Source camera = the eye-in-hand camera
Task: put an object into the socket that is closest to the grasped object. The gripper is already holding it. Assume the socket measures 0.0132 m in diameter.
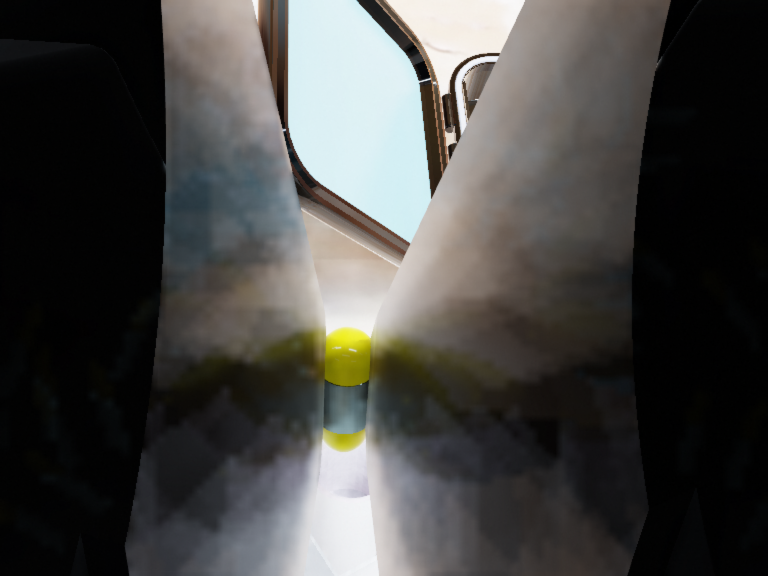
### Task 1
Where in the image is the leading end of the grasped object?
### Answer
[342, 444]

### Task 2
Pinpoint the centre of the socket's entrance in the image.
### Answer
[351, 468]

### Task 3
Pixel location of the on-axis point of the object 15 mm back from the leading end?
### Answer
[346, 369]

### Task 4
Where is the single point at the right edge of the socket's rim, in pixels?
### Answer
[388, 471]

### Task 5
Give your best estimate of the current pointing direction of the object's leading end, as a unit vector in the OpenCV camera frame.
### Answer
[-0.07, 0.85, 0.52]

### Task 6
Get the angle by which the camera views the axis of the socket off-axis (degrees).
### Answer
42

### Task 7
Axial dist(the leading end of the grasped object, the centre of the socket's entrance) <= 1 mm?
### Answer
no

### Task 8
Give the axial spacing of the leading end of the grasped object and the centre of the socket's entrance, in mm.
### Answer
13.2

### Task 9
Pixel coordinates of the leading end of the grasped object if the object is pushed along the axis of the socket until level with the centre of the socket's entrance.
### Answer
[338, 500]

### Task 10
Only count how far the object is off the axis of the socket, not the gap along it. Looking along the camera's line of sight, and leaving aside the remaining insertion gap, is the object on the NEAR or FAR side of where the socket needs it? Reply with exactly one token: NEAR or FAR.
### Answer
NEAR

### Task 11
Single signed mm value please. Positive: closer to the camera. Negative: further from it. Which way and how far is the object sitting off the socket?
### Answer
7.4

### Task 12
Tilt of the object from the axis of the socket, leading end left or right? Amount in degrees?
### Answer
1 degree right
